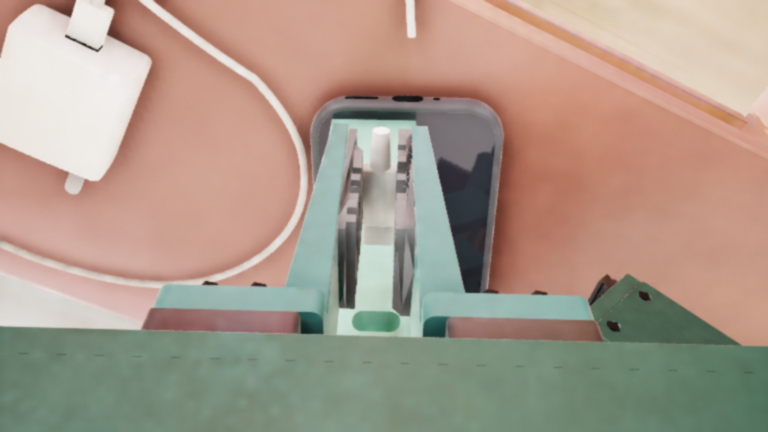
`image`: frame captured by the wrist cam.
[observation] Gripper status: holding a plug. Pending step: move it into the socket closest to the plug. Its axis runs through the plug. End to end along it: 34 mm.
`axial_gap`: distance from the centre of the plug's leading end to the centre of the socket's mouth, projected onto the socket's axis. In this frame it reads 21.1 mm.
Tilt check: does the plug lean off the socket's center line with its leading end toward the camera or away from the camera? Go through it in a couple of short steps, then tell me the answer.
Leading end at (377, 243)
30 mm back along its center line: (380, 145)
If it were straight, that would be at (378, 148)
The difference has a component of 3.1 px away from the camera
At about 1.98 px/mm, that's 3.1 / 1.98 = 1.6 mm
Its rear end leans asin(1.6 / 30) = 3° that way, so its leading end points toward the camera
So: toward
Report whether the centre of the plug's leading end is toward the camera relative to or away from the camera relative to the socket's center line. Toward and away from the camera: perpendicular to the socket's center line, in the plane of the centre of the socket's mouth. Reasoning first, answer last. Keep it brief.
Leading end at (377, 243), socket at (376, 321)
Gap along the axis ≈ 21.1 mm
Pushed straight in, it lands at (377, 301)
Its miss has a component of 20.2 px away from the camera
Scale that way ≈ 2.37 px/mm
Offset = 20.2 / 2.37 = 8.5 mm
So: away
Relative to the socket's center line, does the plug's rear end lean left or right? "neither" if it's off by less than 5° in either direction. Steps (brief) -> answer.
Leading end at (377, 243)
30 mm back along its center line: (380, 145)
If it were straight, that would be at (378, 148)
The difference has a component of 2.7 px right
At about 3.95 px/mm, that's 2.7 / 3.95 = 0.7 mm
Its rear end leans asin(0.7 / 30) = 1° that way, so its leading end points left
So: neither
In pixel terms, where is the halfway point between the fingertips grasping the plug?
(378, 168)
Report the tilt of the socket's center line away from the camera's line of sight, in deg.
47
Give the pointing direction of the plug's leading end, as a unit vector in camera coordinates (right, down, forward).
[-0.03, 0.85, 0.53]
